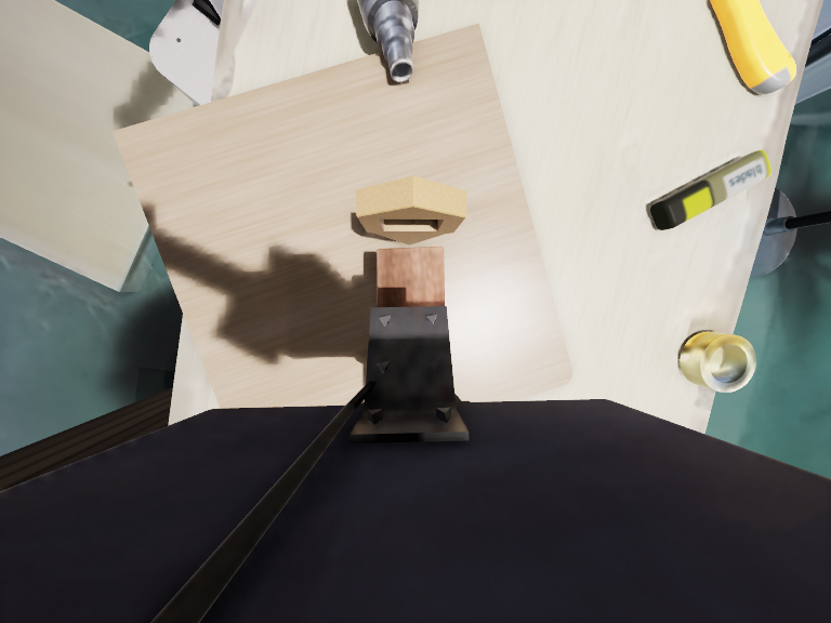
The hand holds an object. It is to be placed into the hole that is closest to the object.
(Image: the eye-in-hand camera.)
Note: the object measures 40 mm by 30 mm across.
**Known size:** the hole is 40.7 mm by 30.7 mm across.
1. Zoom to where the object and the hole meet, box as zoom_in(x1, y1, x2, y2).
zoom_in(330, 190, 470, 330)
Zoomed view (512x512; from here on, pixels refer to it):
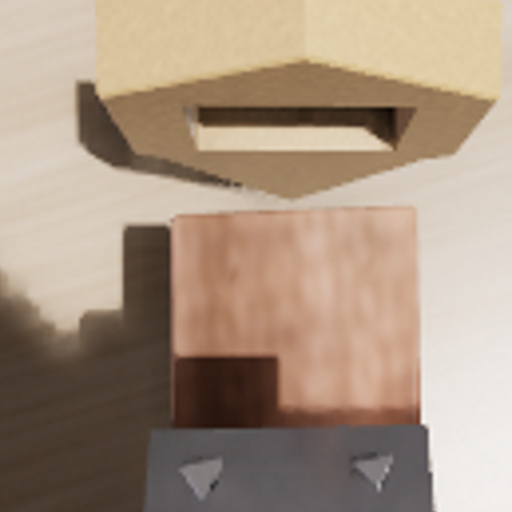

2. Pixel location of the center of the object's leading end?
(302, 232)

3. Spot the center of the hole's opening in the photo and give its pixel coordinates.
(298, 130)

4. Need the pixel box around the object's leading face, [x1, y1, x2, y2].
[170, 203, 418, 256]

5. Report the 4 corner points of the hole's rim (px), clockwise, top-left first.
(181, 105), (417, 107), (395, 151), (196, 149)

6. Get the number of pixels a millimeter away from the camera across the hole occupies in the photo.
1.4

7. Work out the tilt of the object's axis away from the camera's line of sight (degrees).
74.9°

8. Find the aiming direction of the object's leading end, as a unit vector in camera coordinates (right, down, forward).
[-0.01, -1.00, 0.04]

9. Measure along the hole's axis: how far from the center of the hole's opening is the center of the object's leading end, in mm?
21.1 mm

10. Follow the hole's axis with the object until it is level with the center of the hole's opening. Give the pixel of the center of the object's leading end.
(301, 110)

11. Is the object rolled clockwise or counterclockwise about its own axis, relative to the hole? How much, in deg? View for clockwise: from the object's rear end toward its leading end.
Counterclockwise, 7.6°

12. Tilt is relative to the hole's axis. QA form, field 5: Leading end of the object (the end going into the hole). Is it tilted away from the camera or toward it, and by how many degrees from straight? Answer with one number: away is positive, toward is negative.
6.2°

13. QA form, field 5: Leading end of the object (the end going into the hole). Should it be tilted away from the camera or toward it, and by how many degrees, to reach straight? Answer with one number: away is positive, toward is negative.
-6.2°

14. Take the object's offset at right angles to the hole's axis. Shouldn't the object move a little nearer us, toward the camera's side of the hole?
No

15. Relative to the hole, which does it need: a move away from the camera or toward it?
away

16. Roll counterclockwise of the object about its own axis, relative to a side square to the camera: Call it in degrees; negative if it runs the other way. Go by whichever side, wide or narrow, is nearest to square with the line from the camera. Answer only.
5.8
